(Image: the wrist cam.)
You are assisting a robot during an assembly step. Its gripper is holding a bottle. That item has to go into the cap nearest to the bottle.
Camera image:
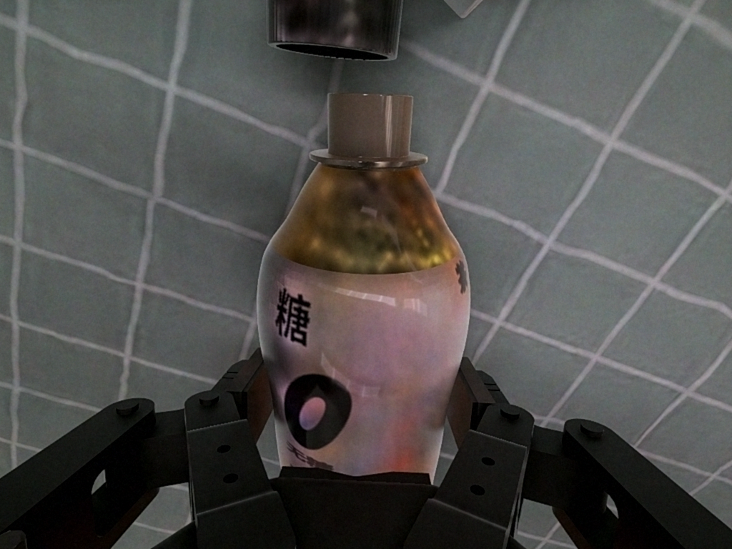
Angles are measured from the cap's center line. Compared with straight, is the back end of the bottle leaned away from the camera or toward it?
Toward the camera
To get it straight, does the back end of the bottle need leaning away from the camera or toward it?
Away from the camera
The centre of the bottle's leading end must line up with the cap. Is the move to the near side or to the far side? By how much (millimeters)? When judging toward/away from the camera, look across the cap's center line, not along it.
Hard to tell from this view: somewhere between 6.0 mm to the near side and 4.0 mm to the far side. I'd look again from closer, or from another side.
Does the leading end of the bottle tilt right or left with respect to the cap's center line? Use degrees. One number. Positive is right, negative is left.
-3
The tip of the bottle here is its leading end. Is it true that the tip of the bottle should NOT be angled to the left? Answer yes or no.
yes
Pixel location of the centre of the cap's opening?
[332, 52]
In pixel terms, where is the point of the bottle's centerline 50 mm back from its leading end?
[365, 273]
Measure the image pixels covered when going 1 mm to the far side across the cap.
0.4
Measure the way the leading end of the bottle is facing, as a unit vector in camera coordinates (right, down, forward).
[0.03, -0.92, -0.39]
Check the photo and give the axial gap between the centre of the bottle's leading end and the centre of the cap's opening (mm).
8.7 mm
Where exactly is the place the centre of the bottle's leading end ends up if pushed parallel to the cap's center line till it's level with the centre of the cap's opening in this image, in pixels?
[373, 56]
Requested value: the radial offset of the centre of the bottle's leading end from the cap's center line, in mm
10.2 mm
